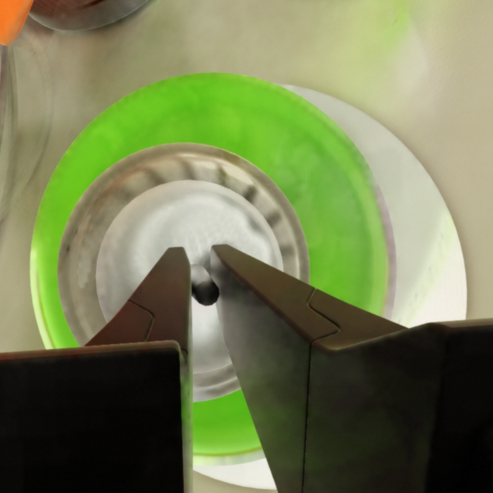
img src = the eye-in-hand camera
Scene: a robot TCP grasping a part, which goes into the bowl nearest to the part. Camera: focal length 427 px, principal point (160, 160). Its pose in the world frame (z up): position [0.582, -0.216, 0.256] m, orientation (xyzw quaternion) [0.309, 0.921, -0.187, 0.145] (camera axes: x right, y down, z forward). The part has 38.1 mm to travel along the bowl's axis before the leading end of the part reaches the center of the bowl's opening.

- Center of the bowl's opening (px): (182, 246)
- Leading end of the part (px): (184, 267)
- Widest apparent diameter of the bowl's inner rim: 379 px
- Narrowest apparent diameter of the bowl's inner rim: 351 px
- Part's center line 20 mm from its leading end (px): (192, 276)
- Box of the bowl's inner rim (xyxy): [33, 79, 386, 457]
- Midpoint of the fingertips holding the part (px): (193, 266)
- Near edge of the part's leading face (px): (308, 283)
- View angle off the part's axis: 9.2 degrees
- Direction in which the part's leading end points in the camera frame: [-0.05, 0.12, 0.99]
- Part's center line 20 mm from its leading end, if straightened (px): (161, 265)
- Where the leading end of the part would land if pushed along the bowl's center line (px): (216, 270)
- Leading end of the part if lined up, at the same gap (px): (144, 237)
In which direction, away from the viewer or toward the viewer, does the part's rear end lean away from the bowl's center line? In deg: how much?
26.5 degrees toward
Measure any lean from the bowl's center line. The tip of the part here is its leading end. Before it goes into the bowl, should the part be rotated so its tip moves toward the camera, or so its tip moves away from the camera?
It should be rotated so its tip moves toward the camera.
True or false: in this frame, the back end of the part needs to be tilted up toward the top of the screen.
True
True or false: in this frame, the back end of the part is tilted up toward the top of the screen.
False
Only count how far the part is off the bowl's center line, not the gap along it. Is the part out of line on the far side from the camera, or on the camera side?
On the camera side, 16.1 mm.
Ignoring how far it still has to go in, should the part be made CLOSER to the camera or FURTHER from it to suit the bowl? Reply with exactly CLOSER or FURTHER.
FURTHER
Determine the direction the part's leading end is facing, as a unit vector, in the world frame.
[0.27, -0.36, -0.89]
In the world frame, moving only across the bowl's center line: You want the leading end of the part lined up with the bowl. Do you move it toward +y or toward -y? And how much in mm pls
16.5 mm -y
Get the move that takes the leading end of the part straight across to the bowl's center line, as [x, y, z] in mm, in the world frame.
[6.4, -16.5, 0.0]
